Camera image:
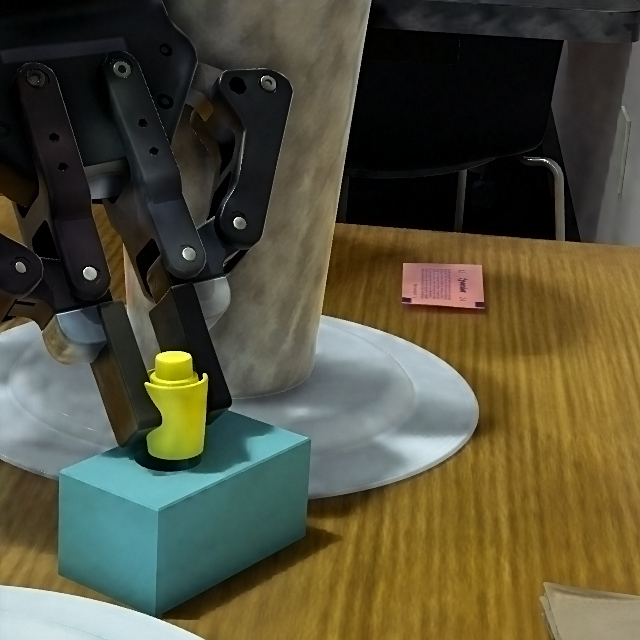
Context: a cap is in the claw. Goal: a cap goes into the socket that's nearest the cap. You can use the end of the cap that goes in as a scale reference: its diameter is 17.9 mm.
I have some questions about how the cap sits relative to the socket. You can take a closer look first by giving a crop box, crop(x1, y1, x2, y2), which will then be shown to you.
crop(60, 300, 250, 490)
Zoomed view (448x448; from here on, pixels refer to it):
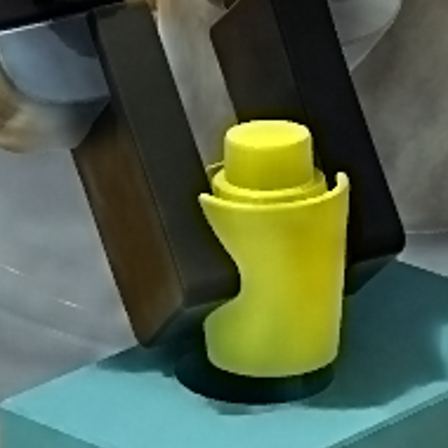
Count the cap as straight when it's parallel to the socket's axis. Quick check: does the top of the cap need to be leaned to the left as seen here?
No.
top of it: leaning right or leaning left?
left
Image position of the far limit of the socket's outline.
[255, 340]
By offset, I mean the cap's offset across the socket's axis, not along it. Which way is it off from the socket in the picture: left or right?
Right
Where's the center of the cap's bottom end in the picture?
[272, 353]
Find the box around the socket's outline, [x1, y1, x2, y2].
[174, 340, 333, 404]
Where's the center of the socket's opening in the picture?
[254, 371]
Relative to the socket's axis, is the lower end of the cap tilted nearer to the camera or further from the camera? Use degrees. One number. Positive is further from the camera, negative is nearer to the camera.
-2
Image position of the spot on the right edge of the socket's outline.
[334, 373]
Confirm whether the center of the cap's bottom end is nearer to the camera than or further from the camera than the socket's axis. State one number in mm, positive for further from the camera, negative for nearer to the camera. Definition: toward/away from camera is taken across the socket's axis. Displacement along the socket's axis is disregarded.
-0.9
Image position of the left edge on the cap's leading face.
[206, 354]
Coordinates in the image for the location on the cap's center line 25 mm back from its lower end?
[268, 150]
